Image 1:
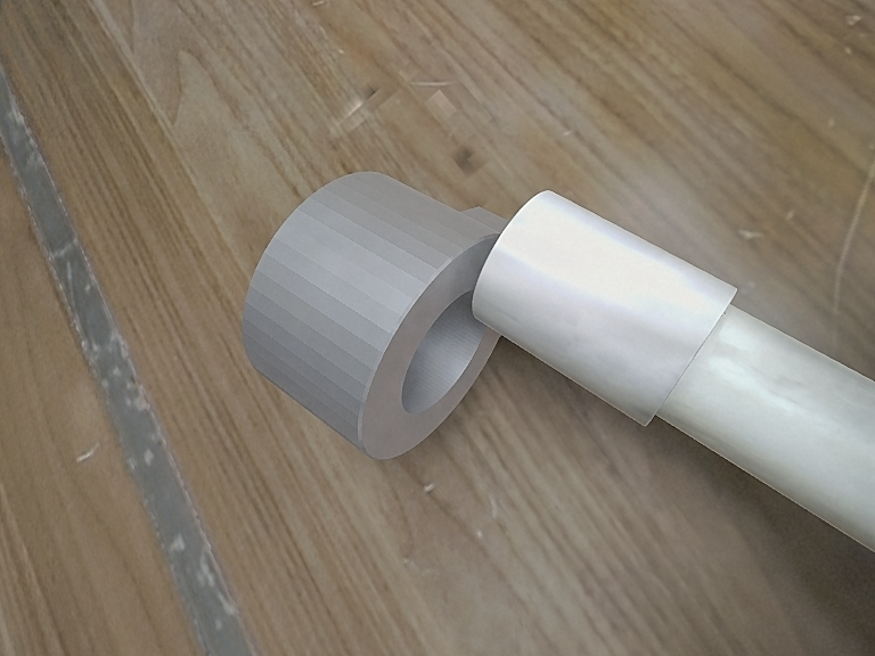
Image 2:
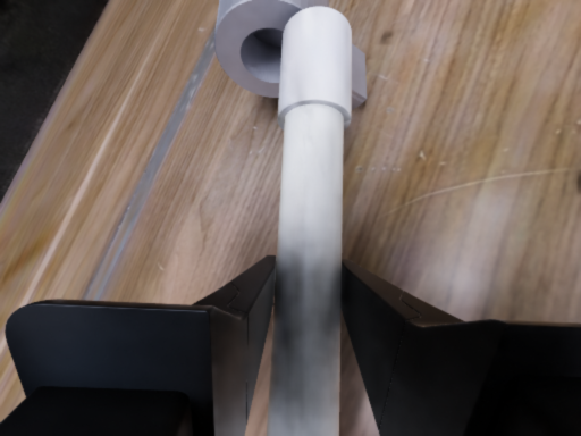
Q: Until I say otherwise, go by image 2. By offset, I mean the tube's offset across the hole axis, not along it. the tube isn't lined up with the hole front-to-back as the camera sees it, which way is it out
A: forward, toward the camera
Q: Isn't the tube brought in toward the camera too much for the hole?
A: Yes
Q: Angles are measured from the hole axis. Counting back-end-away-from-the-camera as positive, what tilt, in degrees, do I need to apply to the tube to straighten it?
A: -4 degrees
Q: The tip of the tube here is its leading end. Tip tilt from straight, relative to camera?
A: 4° toward the camera.
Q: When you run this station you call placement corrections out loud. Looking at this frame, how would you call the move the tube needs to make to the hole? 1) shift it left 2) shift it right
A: 1
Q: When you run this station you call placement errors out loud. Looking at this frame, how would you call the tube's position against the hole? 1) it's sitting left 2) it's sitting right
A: 2
